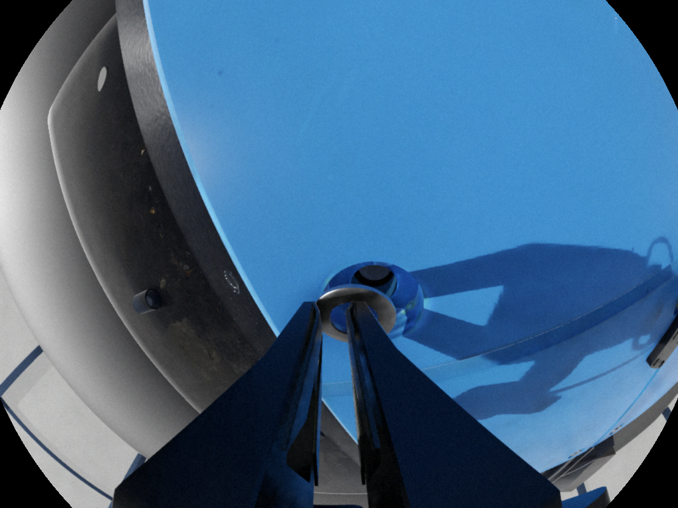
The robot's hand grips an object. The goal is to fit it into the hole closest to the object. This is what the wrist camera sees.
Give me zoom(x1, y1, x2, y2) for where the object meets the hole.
zoom(210, 220, 450, 460)
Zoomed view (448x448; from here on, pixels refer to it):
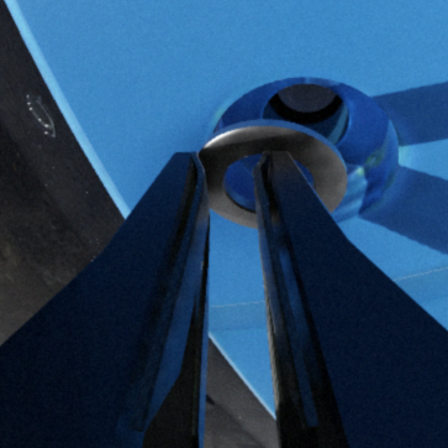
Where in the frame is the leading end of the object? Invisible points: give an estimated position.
(269, 176)
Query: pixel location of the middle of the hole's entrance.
(305, 162)
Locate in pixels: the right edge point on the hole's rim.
(398, 165)
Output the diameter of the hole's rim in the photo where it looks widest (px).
188 px
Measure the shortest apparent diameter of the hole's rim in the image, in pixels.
149 px
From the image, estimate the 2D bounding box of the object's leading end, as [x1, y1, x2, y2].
[194, 117, 346, 222]
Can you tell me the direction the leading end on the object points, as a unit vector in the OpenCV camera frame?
[0.12, -0.55, 0.82]
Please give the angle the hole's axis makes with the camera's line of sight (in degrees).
38°
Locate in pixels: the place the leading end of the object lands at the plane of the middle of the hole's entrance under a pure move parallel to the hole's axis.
(272, 153)
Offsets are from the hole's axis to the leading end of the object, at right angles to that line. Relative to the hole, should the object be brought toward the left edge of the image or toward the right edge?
It should be brought toward the right edge.
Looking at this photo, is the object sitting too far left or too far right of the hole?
It's sitting too far left.
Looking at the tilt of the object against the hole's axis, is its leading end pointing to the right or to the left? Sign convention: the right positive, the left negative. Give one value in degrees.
0
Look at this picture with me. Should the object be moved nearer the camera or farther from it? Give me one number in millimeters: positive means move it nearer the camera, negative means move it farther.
-2 mm
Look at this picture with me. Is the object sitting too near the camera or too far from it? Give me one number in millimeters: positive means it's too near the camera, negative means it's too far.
+2 mm
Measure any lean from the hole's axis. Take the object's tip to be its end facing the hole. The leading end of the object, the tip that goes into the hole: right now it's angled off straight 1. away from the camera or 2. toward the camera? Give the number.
2
